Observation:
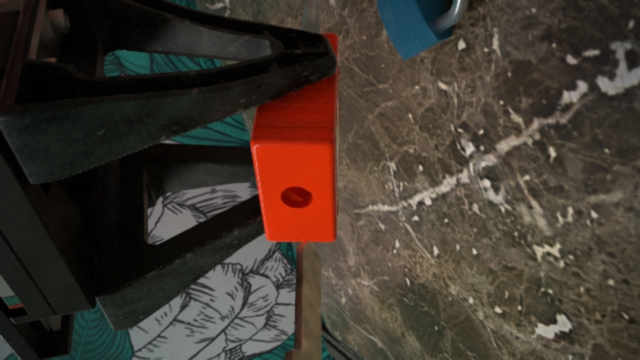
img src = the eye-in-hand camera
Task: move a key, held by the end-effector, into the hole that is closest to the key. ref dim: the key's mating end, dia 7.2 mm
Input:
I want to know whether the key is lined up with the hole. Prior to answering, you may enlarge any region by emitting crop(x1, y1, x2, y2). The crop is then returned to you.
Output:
crop(180, 100, 440, 360)
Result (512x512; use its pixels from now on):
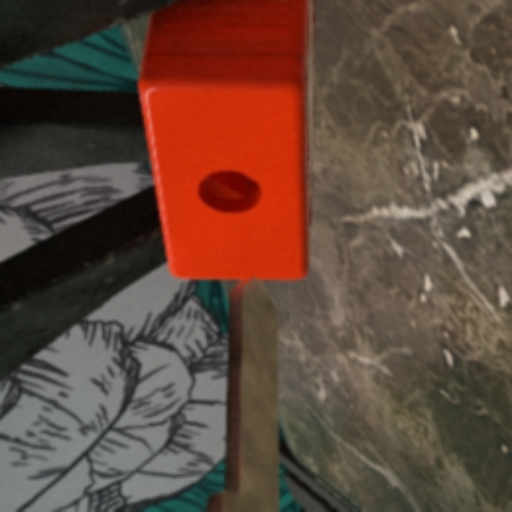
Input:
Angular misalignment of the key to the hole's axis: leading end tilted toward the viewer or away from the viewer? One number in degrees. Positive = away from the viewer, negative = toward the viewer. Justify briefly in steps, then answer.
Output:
If it were straight, the key would be seen about 53° from end-on
It's seen about 55° from end-on
Its tail end leans 55 - 53 = 2° away from the viewer, so its leading end points toward the viewer
Answer: -2
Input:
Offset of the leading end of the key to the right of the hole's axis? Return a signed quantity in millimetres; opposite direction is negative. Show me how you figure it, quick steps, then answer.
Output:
Leading end at [253, 283], hole at [229, 192]
Gap along the axis ≈ 14.5 mm
Pushed straight in, it lands at [259, 194]
Its miss has a component of 30.0 px to the right
Scale that way ≈ 7.68 px/mm
Offset = 30.0 / 7.68 = 3.9 mm
Answer: 3.9
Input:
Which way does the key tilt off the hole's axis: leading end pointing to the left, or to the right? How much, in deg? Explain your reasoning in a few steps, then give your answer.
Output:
Leading end at [253, 283]
20 mm back along its center line: [252, 431]
If it were straight, that would be at [243, 428]
The difference has a component of 8.8 px to the right
At about 9.07 px/mm, that's 8.8 / 9.07 = 1.0 mm
Its tail end leans asin(1.0 / 20) = 3° that way, so its leading end points to the left
Answer: 3 deg left
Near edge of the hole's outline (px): [231, 170]
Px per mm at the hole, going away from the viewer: 5.1
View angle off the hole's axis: 49 deg
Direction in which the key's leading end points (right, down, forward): [0.00, -0.75, 0.66]
